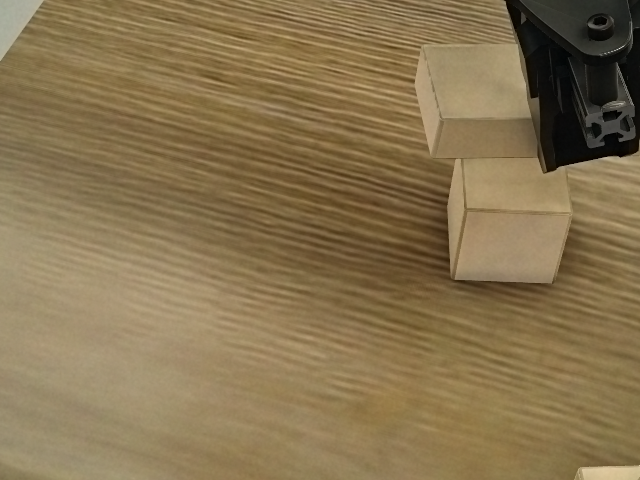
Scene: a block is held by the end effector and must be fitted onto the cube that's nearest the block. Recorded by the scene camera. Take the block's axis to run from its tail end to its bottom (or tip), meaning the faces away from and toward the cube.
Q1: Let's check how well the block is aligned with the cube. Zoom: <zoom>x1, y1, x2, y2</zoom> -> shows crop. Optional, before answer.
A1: <zoom>310, 0, 640, 330</zoom>
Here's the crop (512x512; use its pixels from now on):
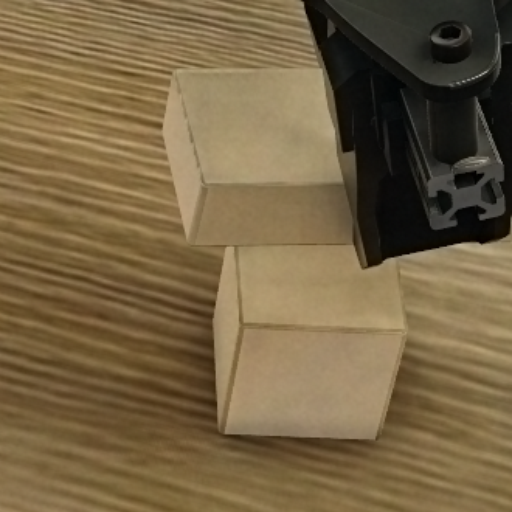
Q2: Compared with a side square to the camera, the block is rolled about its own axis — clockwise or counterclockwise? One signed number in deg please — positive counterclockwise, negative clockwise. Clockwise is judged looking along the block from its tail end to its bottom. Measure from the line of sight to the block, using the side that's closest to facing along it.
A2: 23
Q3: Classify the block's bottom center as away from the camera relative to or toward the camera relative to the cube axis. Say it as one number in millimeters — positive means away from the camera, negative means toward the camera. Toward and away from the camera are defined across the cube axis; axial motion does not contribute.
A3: -5.4
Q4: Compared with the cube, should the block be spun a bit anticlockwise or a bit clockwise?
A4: clockwise
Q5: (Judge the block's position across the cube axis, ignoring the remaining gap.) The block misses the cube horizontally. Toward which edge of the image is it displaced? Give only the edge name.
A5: right
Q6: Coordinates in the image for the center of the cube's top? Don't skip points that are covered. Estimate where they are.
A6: (318, 269)
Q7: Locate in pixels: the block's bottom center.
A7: (349, 185)
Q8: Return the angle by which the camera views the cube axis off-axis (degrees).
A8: 45
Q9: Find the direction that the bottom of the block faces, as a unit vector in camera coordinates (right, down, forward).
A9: [-0.09, 0.66, 0.75]
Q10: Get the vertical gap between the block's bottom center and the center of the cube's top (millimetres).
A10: 26.5
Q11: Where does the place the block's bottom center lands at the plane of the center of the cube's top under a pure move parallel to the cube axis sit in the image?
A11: (324, 292)
